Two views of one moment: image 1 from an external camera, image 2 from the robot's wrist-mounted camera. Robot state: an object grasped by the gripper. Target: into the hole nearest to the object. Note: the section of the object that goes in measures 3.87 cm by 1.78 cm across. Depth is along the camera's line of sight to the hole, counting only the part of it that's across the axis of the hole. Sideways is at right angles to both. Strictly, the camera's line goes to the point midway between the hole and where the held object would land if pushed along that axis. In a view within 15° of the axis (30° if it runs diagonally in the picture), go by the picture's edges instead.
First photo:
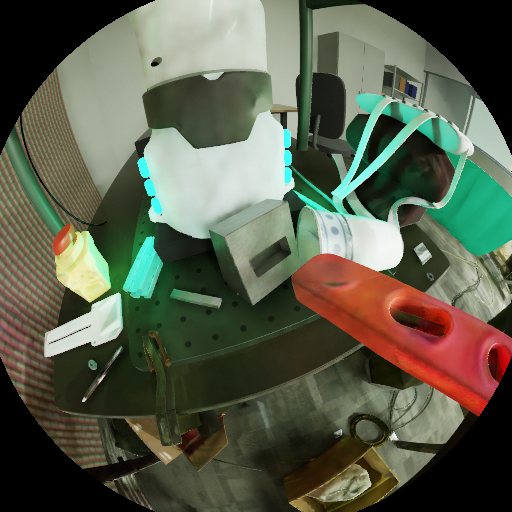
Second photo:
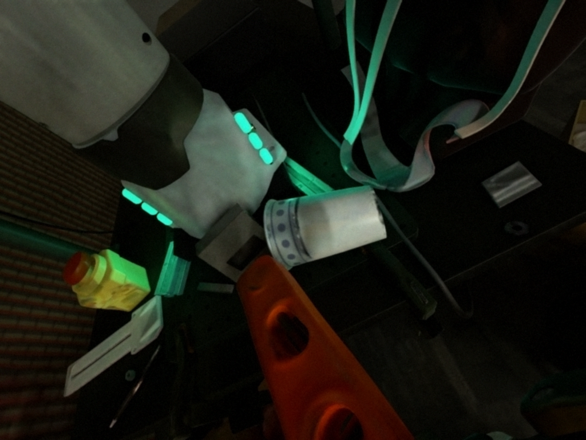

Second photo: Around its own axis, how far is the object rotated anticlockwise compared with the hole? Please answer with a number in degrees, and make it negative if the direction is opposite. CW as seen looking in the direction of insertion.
-2

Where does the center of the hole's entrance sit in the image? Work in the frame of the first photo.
(271, 256)

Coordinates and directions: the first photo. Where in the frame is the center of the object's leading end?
(306, 272)

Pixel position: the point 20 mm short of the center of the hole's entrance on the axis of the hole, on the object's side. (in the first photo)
(290, 265)

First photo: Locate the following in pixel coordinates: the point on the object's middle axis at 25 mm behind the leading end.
(337, 288)

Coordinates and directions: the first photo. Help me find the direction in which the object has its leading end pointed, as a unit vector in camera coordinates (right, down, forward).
[-0.58, -0.33, 0.75]

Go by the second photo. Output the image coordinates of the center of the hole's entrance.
(247, 253)

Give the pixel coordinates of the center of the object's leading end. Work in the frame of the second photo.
(257, 270)

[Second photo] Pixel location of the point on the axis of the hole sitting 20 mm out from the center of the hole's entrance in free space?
(252, 262)

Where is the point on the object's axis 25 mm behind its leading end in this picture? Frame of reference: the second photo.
(266, 287)

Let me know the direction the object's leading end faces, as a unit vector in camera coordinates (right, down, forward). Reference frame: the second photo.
[-0.40, -0.34, 0.85]

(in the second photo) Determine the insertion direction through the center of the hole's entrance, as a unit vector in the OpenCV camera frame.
[-0.40, -0.31, 0.86]

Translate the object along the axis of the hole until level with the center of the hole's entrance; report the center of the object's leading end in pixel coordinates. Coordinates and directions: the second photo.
(247, 252)

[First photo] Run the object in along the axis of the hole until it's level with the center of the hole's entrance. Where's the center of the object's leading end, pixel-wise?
(272, 255)
